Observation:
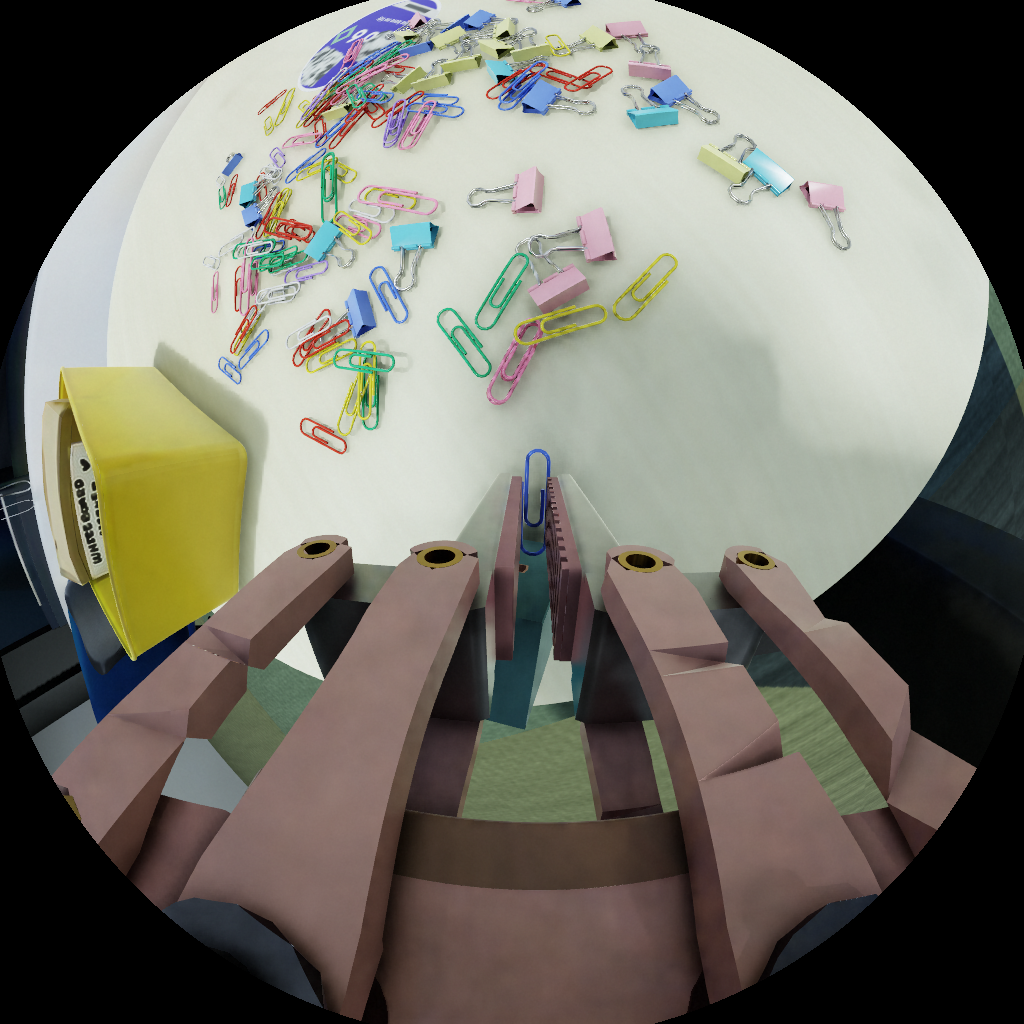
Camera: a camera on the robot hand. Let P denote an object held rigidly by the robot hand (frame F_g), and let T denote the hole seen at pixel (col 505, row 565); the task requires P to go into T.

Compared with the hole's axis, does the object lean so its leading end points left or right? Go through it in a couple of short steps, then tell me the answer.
Leading end at (532, 555)
30 mm back along its center line: (535, 460)
If it were straight, that would be at (543, 461)
The difference has a component of 8.0 px left
At about 3.41 px/mm, that's 8.0 / 3.41 = 2.3 mm
Its back end leans asin(2.3 / 30) = 4° that way, so its leading end points right
Answer: right
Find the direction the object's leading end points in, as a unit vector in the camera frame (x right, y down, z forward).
[-0.01, 0.96, 0.28]
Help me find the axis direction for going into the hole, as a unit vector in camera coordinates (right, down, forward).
[-0.09, 0.96, 0.27]
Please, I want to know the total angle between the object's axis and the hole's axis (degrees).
5°
